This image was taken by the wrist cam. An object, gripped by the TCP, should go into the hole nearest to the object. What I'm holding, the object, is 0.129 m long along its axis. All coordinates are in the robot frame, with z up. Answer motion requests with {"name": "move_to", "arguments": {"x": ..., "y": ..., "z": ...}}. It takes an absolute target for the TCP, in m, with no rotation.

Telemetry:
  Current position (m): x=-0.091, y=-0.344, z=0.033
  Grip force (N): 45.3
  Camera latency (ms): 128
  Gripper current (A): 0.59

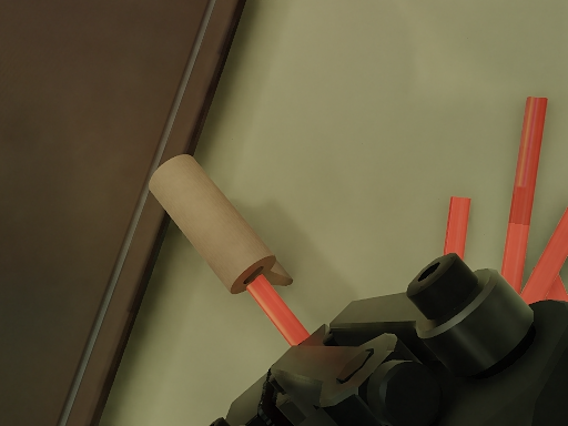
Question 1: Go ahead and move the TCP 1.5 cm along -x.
{"name": "move_to", "arguments": {"x": -0.106, "y": -0.344, "z": 0.033}}
